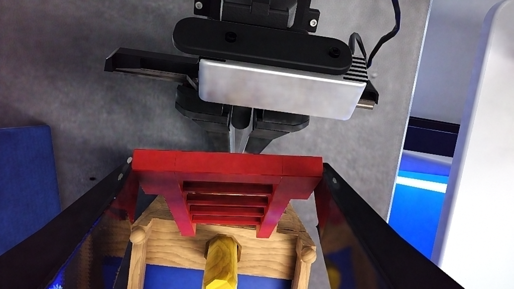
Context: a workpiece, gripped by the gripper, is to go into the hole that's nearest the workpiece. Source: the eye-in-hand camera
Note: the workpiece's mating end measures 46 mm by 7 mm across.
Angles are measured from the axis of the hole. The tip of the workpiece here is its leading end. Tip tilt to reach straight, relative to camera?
30° toward the camera.
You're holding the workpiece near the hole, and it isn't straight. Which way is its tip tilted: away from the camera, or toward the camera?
away
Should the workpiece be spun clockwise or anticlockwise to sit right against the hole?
clockwise
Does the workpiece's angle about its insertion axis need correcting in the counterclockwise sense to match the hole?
No.
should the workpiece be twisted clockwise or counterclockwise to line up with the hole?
clockwise
